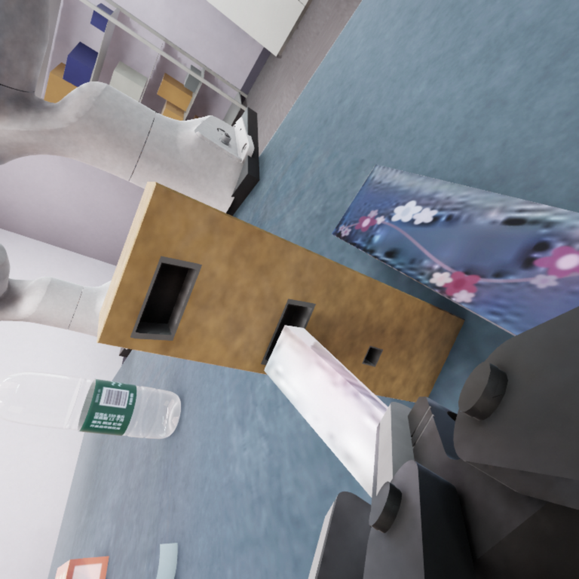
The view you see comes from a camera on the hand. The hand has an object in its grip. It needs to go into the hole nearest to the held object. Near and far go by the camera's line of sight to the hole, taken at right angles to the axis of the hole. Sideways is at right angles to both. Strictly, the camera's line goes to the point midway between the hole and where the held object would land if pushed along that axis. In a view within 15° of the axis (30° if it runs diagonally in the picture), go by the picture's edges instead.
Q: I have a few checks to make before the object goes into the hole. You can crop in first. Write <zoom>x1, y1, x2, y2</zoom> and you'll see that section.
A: <zoom>190, 250, 420, 480</zoom>
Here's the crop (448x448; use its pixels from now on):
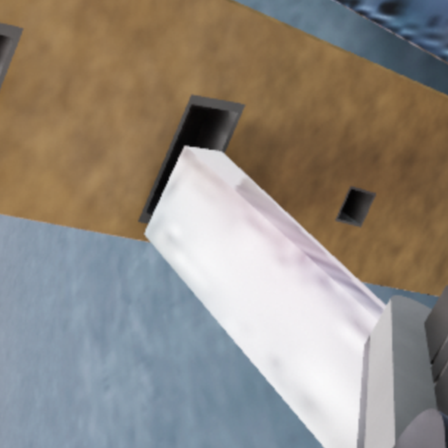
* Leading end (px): (178, 190)
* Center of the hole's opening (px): (192, 162)
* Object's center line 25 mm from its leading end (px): (251, 268)
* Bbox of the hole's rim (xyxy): [146, 106, 237, 215]
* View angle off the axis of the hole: 36 degrees
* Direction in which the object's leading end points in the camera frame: [-0.50, -0.39, 0.77]
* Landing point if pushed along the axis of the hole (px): (169, 181)
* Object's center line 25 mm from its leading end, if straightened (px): (243, 254)
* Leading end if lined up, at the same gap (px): (201, 170)

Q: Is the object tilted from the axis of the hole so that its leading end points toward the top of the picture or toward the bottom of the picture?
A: Up

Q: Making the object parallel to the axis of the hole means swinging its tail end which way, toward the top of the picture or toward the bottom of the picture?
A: Up

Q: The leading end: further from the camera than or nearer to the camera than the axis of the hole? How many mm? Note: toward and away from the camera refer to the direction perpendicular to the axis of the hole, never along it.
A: Nearer, 0.9 mm

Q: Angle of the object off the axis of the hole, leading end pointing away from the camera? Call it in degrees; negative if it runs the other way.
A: -9

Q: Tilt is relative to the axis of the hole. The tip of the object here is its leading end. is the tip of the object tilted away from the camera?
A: no
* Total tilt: 9 degrees
